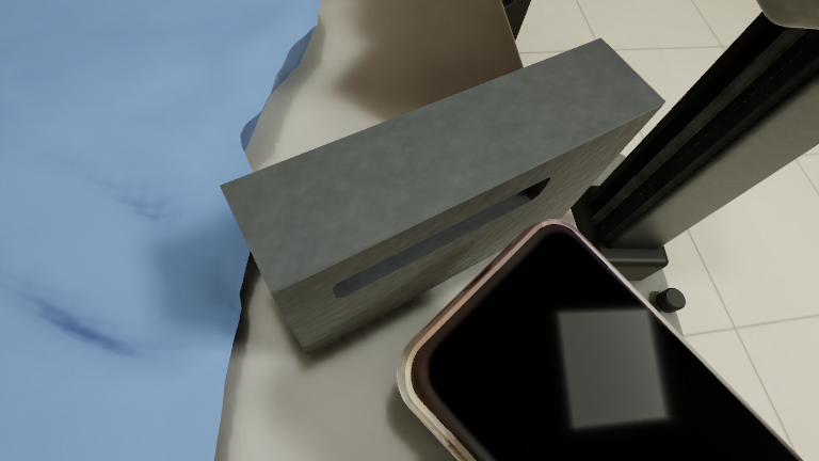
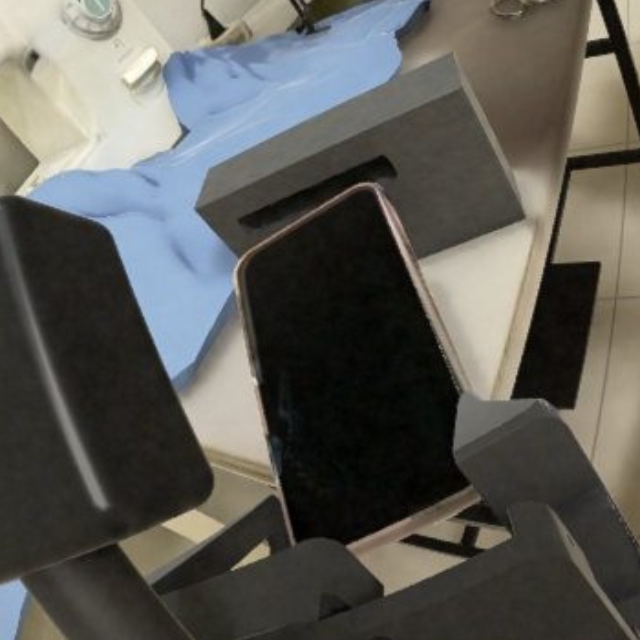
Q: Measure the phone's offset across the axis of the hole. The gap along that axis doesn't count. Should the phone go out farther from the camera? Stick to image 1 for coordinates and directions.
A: Yes

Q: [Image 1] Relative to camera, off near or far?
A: Near

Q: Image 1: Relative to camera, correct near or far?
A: Far

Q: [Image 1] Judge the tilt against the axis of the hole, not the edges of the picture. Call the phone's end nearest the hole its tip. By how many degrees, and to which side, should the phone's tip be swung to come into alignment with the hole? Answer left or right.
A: 10 degrees, right

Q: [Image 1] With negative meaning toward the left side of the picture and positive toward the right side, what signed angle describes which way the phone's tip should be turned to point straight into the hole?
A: +10°

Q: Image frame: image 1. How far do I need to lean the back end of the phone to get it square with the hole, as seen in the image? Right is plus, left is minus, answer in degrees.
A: -10°

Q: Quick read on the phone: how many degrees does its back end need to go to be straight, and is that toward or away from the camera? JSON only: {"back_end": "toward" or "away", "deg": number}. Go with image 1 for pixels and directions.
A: {"back_end": "toward", "deg": 12}

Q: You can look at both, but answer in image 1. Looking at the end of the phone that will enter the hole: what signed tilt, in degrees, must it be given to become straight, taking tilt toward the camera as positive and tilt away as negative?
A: -12°

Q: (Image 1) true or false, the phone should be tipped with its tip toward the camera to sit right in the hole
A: false

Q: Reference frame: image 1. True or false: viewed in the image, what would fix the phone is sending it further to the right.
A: True
